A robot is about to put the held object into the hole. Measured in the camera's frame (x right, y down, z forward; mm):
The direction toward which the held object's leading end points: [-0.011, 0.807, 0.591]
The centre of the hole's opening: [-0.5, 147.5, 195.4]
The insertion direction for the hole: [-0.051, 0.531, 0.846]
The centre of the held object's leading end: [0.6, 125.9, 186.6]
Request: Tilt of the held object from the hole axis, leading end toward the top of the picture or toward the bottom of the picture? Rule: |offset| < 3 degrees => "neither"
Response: Down
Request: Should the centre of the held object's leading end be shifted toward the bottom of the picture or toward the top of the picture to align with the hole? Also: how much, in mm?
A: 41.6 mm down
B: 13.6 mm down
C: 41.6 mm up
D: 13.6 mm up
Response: B
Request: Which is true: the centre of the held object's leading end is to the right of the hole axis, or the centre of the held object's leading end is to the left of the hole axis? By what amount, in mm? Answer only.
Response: Right, 0.2 mm
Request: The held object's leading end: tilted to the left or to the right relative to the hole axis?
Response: Right
